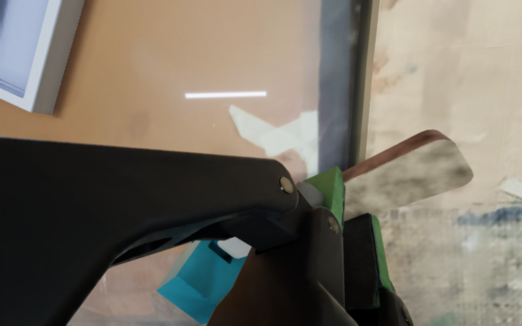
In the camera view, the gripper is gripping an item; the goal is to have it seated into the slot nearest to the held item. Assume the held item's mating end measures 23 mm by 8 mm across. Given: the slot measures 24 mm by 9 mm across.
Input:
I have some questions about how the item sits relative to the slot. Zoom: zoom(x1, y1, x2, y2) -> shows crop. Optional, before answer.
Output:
zoom(170, 220, 270, 320)
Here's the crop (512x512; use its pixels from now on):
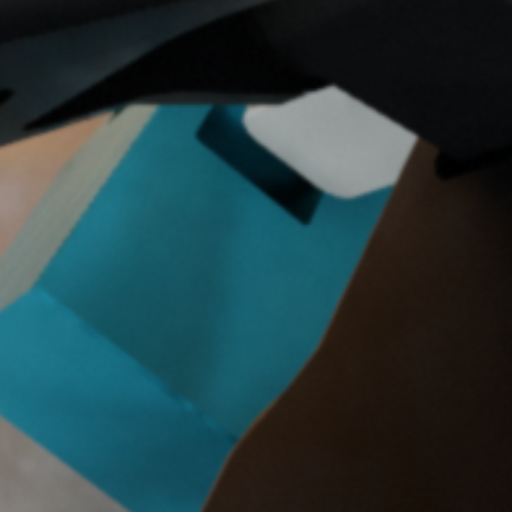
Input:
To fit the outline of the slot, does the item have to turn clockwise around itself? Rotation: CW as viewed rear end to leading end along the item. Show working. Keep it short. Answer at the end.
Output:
Across its leading end, its midline runs from (247, 104) to (341, 176)
Matched to the slot, that would run from (250, 99) to (338, 181)
So it's rolled about 5° anticlockwise
Answer: yes
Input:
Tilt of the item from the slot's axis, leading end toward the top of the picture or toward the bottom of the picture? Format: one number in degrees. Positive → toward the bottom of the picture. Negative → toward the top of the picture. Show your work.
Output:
Leading end at (295, 140)
10 mm back along its center line: (332, 125)
If it were straight, that would be at (327, 118)
The difference has a component of 8.1 px toward the bottom of the picture
At about 6.85 px/mm, that's 8.1 / 6.85 = 1.2 mm
Its rear end leans asin(1.2 / 10) = 7° that way, so its leading end points toward the top of the picture
Answer: -7
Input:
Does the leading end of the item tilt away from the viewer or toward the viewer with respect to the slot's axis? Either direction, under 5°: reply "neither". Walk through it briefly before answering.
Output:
Leading end at (295, 140)
10 mm back along its center line: (332, 125)
If it were straight, that would be at (327, 118)
The difference has a component of 1.2 px away from the viewer
At about 5.62 px/mm, that's 1.2 / 5.62 = 0.2 mm
Its rear end leans asin(0.2 / 10) = 1° that way, so its leading end points toward the viewer
Answer: neither
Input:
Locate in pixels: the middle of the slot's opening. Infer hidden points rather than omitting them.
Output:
(264, 158)
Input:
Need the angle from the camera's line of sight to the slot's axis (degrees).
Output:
32°
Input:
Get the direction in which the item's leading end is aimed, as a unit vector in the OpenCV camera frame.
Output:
[-0.67, 0.50, 0.55]
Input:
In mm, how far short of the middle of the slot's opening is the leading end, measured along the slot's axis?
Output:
9.8 mm
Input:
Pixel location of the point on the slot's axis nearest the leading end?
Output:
(293, 137)
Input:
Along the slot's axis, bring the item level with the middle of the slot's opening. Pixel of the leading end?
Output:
(265, 160)
